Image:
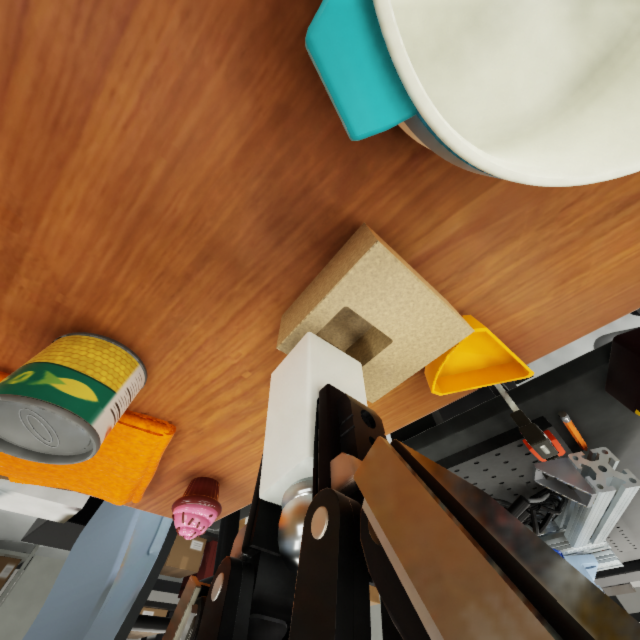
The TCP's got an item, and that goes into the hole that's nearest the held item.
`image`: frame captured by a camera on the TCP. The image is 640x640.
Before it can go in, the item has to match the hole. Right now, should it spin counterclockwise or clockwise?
clockwise
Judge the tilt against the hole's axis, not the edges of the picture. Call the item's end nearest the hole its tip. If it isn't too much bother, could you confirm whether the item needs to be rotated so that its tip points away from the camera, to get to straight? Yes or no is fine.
No
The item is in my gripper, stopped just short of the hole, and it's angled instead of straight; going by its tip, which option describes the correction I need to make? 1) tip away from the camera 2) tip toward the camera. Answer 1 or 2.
2
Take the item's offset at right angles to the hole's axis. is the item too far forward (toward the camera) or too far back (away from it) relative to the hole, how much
too far back, 3.6 mm
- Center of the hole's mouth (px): (347, 345)
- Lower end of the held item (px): (315, 368)
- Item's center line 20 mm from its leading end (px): (316, 396)
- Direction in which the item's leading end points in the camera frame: [-0.03, -0.50, 0.87]
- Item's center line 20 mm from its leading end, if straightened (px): (316, 398)
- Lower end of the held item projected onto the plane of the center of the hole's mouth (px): (315, 353)
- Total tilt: 4°
